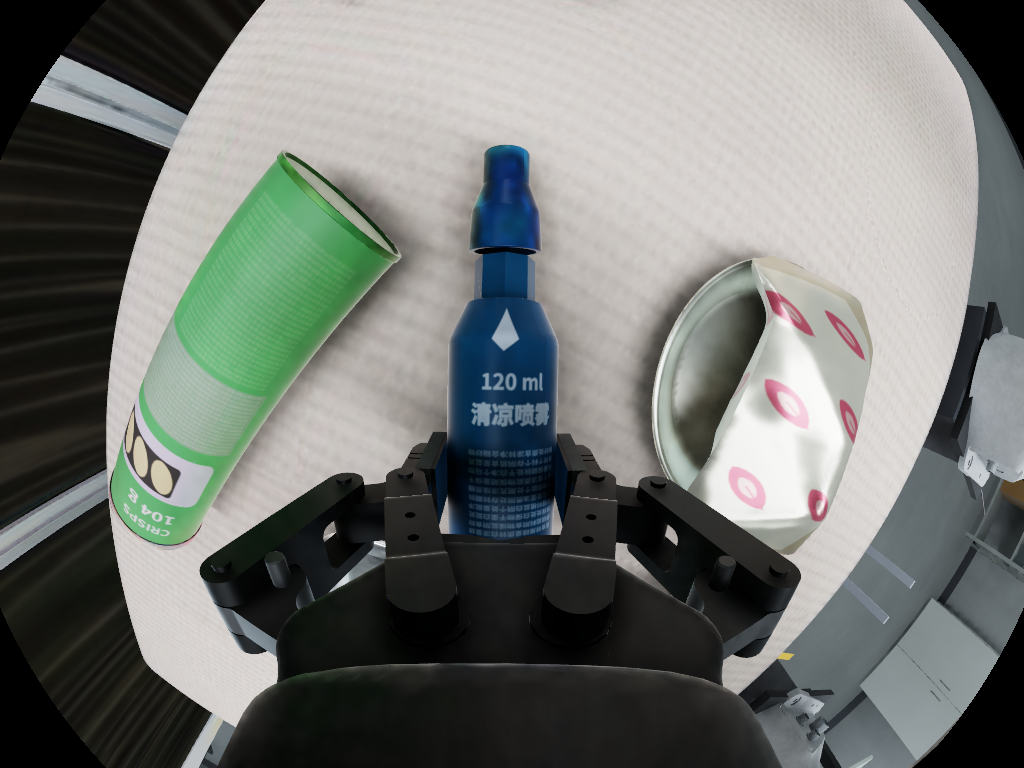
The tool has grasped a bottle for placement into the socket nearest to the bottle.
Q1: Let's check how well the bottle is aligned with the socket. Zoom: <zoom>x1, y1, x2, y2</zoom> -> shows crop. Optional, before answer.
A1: <zoom>390, 190, 640, 440</zoom>
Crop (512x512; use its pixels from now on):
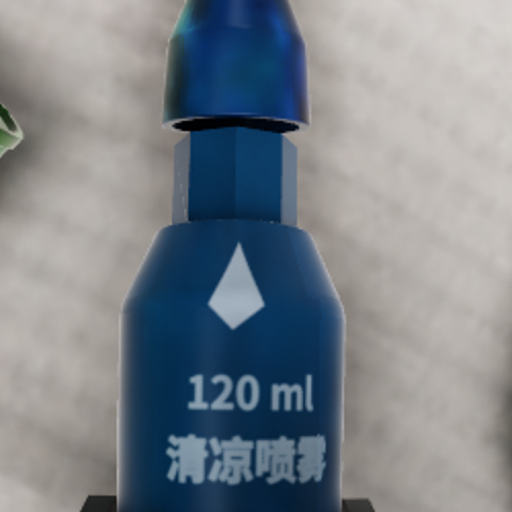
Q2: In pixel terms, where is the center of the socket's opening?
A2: (235, 126)
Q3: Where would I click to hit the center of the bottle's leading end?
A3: (235, 146)
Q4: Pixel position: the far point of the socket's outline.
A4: (235, 134)
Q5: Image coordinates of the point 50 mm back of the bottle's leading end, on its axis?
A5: (230, 406)
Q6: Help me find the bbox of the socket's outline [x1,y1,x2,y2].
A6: [173, 117, 299, 134]
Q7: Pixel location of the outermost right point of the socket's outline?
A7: (299, 128)
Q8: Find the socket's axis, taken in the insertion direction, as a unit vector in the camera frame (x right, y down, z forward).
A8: [0.02, -0.98, -0.20]
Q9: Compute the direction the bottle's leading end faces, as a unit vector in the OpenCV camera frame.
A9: [0.02, -1.00, -0.01]
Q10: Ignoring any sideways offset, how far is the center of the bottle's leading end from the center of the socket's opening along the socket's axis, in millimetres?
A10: 4.1 mm
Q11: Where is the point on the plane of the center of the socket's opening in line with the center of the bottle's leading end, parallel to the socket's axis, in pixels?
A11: (236, 125)
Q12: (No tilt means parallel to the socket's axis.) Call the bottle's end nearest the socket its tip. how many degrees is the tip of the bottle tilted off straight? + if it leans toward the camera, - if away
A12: -11°
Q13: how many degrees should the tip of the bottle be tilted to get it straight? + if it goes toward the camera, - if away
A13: +11°
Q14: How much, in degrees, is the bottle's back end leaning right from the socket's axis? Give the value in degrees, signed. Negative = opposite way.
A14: 0
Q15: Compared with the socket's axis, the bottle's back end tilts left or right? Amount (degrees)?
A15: 0 degrees
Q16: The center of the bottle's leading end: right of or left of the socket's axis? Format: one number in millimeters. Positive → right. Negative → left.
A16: 0.1
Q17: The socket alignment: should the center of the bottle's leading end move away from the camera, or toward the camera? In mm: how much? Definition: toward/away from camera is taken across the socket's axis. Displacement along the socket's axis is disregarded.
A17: Hard to tell from this view: probably between 6.0 mm toward and 7.0 mm away. I'd look again from closer, or from another side.
